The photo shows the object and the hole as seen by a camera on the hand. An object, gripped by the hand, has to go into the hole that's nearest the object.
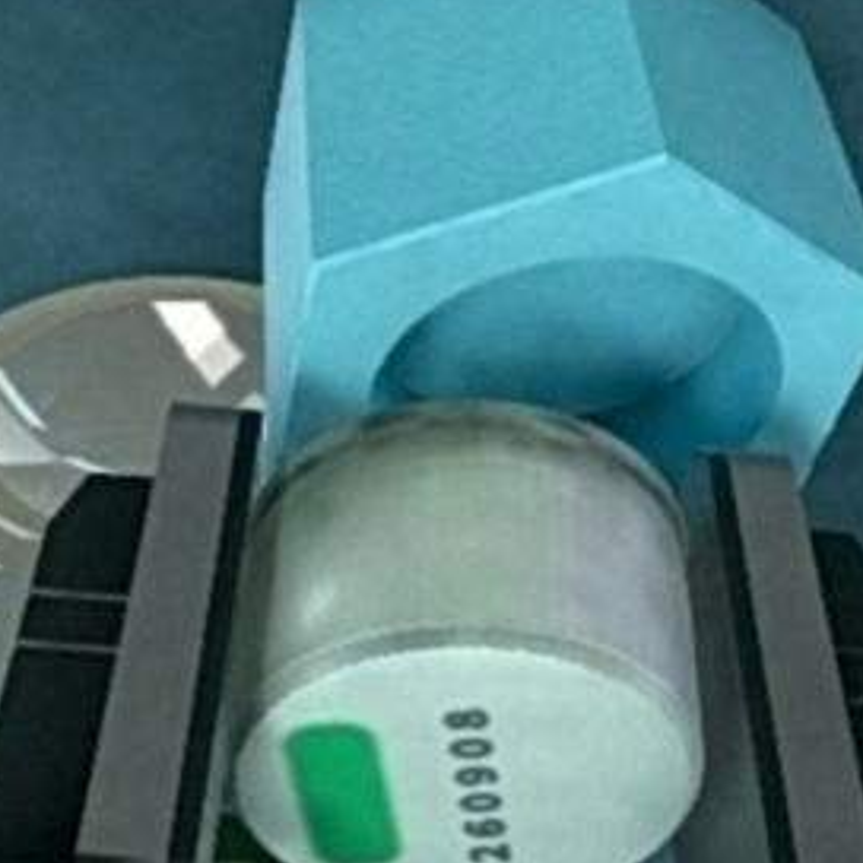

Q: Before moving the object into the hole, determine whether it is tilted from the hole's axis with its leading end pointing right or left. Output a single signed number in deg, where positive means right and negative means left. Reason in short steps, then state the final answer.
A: Leading end at x=466, y=553
20 mm back along its center line: x=464, y=787
If it were straight, that would be at x=494, y=803
The difference has a component of 26.6 px left
At about 14.83 px/mm, that's 26.6 / 14.83 = 1.8 mm
Its rear end leans asin(1.8 / 20) = 5° that way, so its leading end points right
Answer: 5
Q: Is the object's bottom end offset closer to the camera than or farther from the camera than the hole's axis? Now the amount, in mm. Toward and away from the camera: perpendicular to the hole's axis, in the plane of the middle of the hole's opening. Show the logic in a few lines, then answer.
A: Leading end at x=466, y=553, hole at x=577, y=400
Gap along the axis ≈ 16.0 mm
Pushed straight in, it lands at x=448, y=391
Its miss has a component of 28.7 px closer to the camera
Scale that way ≈ 7.47 px/mm
Offset = 28.7 / 7.47 = 3.8 mm
Answer: closer, 3.8 mm
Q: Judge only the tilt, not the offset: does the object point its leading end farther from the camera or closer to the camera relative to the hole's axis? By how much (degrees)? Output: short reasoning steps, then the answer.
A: If it were straight, the object would be seen about 56° from end-on
It's seen about 50° from end-on
Its rear end leans 56 - 50 = 6° closer to the camera, so its leading end points farther from the camera
Answer: farther, 6°
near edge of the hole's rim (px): x=562, y=258
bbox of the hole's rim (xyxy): [368, 255, 783, 524]
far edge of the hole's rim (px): x=589, y=520
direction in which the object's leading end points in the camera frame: [-0.02, -0.60, 0.80]
